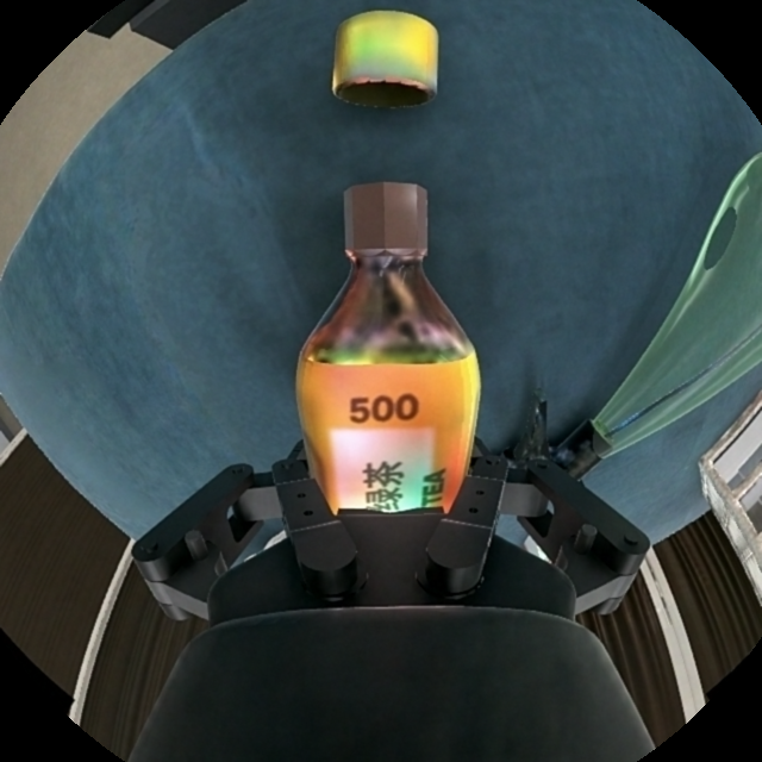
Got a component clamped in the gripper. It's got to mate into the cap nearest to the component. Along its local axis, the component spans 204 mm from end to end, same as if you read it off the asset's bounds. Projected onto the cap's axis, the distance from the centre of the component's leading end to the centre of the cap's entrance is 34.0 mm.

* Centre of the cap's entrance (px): (384, 95)
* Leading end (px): (385, 189)
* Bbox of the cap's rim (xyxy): [339, 81, 429, 107]
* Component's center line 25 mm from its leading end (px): (386, 261)
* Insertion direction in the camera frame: [0.04, -0.84, -0.54]
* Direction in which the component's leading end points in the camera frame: [-0.02, -0.91, -0.41]
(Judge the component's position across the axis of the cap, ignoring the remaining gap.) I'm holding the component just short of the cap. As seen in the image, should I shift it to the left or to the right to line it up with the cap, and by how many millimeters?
To the left, 2 mm
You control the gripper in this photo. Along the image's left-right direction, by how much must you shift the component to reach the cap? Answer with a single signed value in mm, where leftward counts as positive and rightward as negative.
+2 mm
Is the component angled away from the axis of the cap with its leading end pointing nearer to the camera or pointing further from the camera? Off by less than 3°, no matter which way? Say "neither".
Further
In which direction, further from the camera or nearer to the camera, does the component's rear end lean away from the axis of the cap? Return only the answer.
Nearer
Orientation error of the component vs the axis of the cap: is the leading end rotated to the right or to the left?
Left
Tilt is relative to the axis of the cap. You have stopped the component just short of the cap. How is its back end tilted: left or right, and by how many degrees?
Right, 3.6°
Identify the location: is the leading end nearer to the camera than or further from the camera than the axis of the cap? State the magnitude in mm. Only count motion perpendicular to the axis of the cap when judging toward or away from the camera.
Further, 2 mm
